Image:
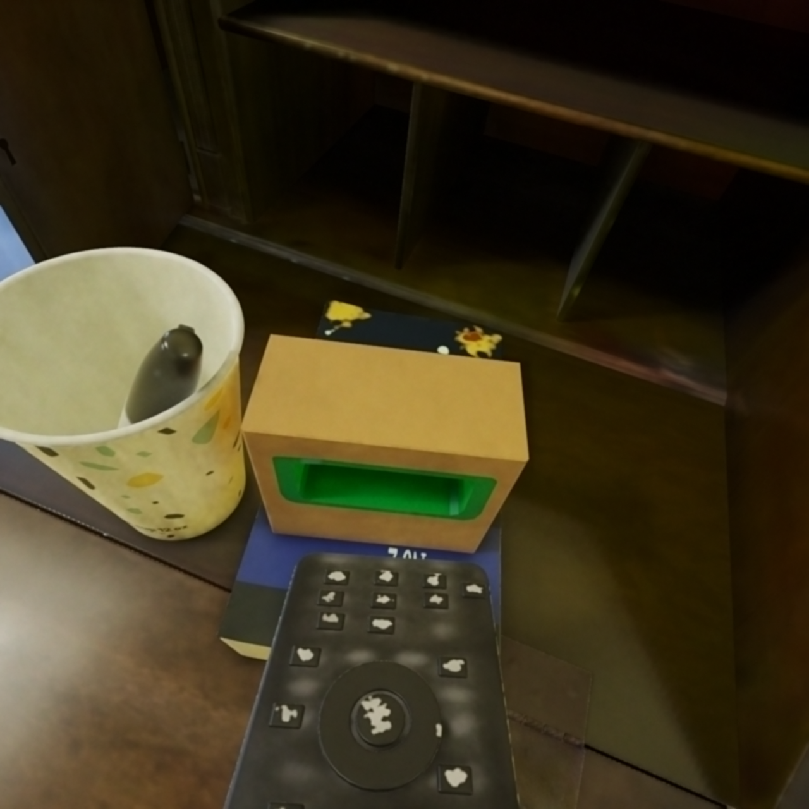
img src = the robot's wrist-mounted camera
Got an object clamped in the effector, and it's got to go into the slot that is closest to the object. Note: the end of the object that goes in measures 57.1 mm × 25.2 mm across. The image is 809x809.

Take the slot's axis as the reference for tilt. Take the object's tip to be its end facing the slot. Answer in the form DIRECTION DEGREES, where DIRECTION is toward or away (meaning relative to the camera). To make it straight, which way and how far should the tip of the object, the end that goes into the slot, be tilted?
toward 24
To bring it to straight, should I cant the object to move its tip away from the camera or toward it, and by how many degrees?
Tip toward the camera, 24°
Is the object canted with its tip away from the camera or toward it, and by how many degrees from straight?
Tip away from the camera, 24°
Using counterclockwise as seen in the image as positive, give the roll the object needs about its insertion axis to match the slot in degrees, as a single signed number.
-4
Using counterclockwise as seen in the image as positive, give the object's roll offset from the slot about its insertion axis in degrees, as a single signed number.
4
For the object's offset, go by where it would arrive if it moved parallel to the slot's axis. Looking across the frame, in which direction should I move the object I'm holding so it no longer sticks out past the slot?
To the left.
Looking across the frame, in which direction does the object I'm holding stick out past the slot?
To the right.
